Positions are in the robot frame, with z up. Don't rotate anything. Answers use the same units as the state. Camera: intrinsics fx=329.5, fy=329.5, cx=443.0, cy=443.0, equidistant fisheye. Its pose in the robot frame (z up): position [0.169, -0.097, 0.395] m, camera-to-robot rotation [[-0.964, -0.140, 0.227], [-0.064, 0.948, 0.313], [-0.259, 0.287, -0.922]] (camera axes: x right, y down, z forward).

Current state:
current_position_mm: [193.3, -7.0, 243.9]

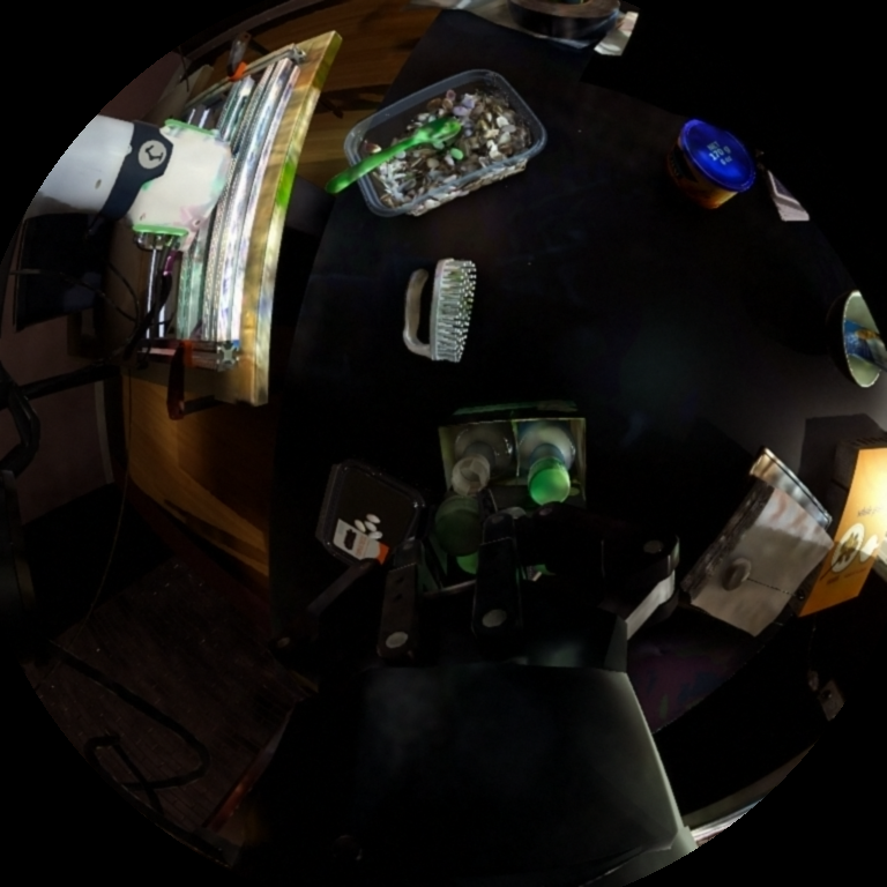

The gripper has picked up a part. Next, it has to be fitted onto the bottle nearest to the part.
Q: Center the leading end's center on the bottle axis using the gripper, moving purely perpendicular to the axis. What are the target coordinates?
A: [197.2, -10.5, 243.9]
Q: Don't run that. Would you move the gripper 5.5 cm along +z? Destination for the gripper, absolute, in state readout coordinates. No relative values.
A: [193.3, -7.0, 298.9]
